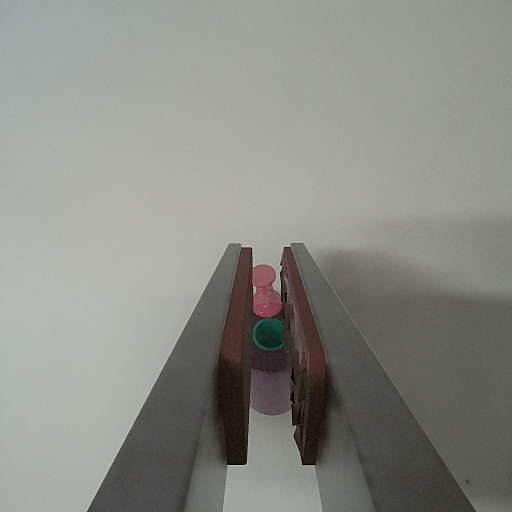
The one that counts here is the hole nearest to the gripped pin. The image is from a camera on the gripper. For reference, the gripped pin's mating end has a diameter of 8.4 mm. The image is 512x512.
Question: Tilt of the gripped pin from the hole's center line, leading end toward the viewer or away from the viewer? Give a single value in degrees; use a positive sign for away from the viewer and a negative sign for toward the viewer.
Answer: 1

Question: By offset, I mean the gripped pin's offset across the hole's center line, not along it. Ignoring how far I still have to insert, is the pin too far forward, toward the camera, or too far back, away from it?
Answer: It's too far back.

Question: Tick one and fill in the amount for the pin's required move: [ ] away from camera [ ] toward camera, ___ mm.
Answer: Toward camera, 3 mm
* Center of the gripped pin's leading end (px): (270, 324)
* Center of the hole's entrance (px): (270, 333)
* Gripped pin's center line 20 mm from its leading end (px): (263, 282)
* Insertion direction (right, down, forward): [0.05, 0.73, 0.68]
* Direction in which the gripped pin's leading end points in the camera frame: [0.13, 0.72, 0.69]
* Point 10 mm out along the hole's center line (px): (269, 314)
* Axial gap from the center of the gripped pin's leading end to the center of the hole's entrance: 1 mm
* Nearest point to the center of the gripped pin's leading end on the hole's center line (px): (270, 331)
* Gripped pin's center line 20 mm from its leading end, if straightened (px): (269, 281)
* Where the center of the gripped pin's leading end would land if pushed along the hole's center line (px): (270, 326)
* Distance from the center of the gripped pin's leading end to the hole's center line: 3 mm
